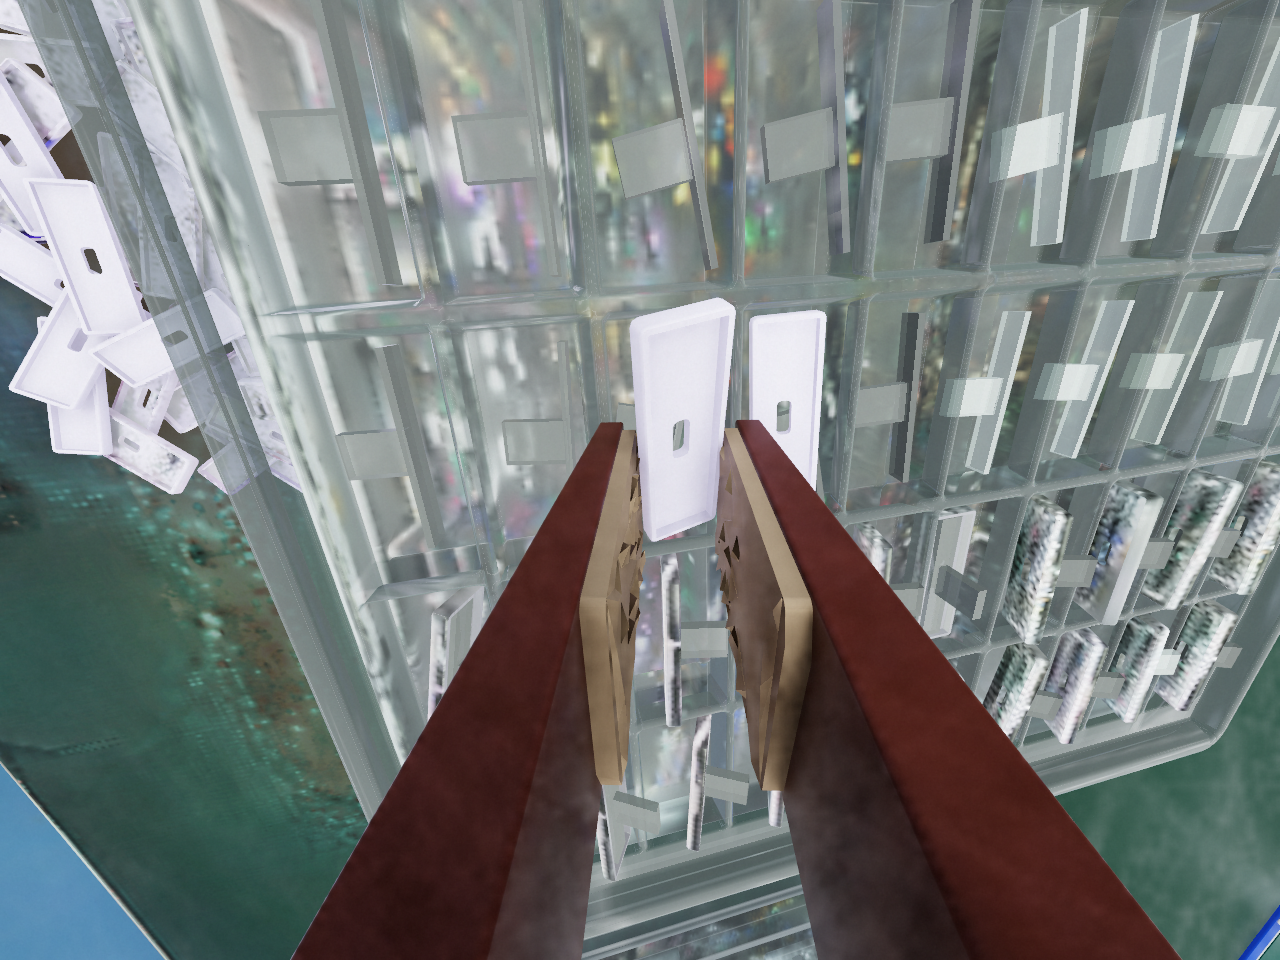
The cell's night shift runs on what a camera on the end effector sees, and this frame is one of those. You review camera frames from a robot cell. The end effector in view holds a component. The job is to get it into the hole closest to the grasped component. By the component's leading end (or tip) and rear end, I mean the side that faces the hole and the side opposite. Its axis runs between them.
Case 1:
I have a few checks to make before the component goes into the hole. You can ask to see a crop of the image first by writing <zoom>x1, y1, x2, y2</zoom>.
<zoom>280, 10, 860, 590</zoom>
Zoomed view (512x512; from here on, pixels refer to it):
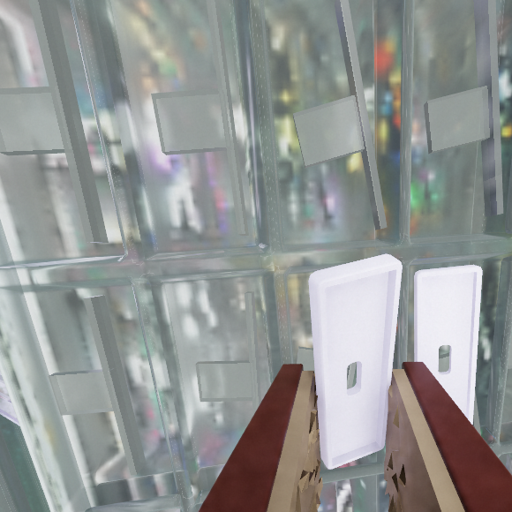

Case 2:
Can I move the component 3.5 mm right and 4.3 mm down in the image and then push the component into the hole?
Not yet. Tilt the component's rear end 13.1° left and 20.0° up in the image, pivoting on its leading end. Twist it 6.7° clockwise, as seen from its rear end. Then make that move, and guide it straight in.

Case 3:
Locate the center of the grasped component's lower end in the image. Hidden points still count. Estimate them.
(349, 373)

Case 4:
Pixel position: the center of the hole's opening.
(347, 376)

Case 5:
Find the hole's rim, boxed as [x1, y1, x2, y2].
[283, 259, 400, 477]

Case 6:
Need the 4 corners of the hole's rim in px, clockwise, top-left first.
(283, 267), (400, 259), (397, 462), (301, 477)

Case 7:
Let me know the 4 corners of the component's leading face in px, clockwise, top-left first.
(306, 271), (390, 250), (376, 437), (320, 459)

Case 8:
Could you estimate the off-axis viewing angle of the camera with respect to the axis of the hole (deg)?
22.1°

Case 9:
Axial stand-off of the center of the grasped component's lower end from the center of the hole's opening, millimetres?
13.2 mm

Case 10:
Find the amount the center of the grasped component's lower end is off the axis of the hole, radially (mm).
5.5 mm
